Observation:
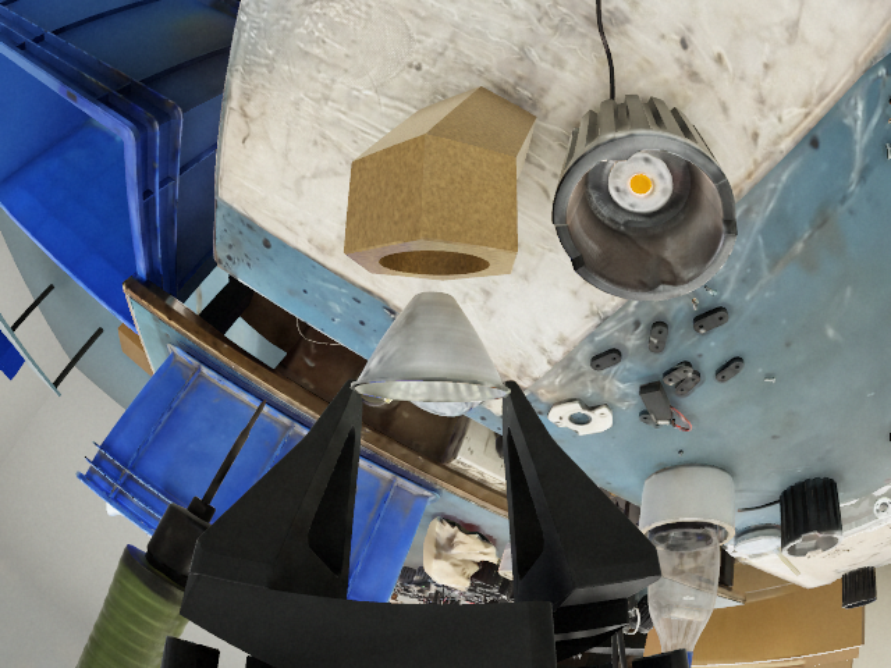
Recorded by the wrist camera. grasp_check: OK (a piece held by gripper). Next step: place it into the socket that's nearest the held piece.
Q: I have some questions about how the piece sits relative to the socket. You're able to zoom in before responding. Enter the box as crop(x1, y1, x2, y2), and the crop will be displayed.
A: crop(350, 200, 560, 410)
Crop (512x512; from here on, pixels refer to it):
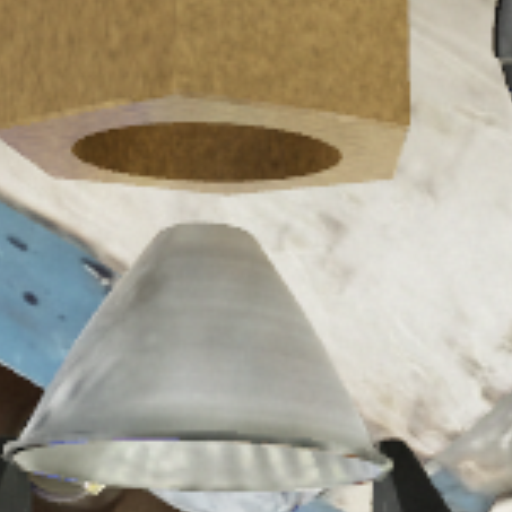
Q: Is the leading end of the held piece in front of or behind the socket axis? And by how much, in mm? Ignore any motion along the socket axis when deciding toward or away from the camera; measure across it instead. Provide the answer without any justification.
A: in front, 2 mm
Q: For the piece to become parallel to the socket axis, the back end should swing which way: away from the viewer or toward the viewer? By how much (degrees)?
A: away, 12°
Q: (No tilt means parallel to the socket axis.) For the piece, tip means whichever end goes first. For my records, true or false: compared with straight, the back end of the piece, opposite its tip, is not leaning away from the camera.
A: True
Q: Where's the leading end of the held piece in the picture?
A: (205, 240)
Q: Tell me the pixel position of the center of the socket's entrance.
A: (206, 155)
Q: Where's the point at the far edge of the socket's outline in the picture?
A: (206, 181)
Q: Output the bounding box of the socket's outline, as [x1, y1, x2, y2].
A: [72, 122, 341, 182]
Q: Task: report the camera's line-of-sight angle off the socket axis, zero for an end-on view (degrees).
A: 77°
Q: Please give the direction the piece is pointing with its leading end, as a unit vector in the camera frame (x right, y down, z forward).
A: [0.03, -0.96, 0.27]
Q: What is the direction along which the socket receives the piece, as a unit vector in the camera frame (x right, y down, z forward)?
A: [0.03, -1.00, 0.05]
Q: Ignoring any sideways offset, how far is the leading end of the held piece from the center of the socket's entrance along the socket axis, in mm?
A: 12 mm
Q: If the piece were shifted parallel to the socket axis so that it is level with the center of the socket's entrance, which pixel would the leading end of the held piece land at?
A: (208, 153)
